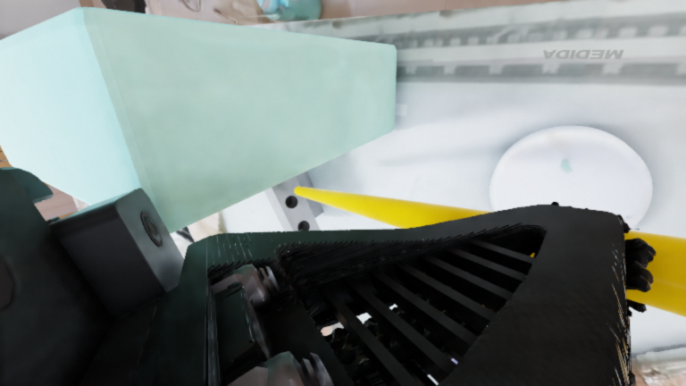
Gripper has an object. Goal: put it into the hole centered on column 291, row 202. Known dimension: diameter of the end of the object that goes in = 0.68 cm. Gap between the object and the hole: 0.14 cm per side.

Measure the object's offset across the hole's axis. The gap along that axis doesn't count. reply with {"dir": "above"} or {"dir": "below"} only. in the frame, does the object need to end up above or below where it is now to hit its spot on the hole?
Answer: {"dir": "below"}
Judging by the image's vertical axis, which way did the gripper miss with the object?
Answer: Up
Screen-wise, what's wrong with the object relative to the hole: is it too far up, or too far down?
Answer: It's too far up on the screen.
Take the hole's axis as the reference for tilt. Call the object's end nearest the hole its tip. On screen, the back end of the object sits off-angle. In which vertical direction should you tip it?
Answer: Up
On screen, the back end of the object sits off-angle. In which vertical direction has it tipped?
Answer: Down
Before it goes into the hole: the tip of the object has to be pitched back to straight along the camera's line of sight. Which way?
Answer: Away from the lens
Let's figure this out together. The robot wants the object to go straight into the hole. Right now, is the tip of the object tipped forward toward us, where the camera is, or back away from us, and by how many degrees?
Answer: Forward toward us, 5 degrees.
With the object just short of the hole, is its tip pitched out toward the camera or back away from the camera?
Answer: Out toward the camera
